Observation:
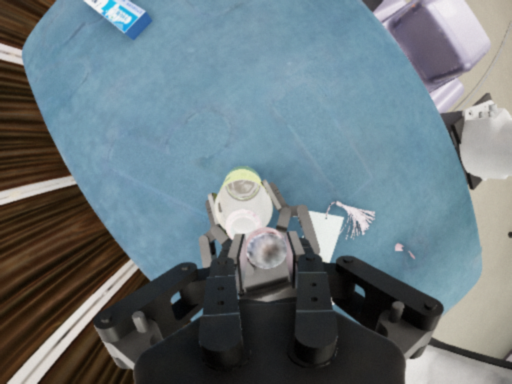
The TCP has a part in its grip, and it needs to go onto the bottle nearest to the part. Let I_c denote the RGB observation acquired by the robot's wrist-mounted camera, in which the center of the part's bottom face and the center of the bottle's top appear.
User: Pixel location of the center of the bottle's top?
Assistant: [243, 230]

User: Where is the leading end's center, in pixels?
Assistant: [265, 246]

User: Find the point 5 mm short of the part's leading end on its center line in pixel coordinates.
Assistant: [265, 249]

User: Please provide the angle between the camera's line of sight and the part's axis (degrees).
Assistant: 25

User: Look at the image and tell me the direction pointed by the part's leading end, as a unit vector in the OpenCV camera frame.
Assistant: [0.03, -0.20, 0.98]

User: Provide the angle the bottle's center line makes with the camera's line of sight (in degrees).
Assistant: 20

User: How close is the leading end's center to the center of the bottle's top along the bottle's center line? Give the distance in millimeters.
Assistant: 30 mm

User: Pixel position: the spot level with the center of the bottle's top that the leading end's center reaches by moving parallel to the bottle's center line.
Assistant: [264, 231]

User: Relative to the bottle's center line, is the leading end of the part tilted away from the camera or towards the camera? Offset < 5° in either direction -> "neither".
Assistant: neither

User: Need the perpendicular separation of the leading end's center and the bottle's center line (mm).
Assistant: 17

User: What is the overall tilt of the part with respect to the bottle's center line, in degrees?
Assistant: 2
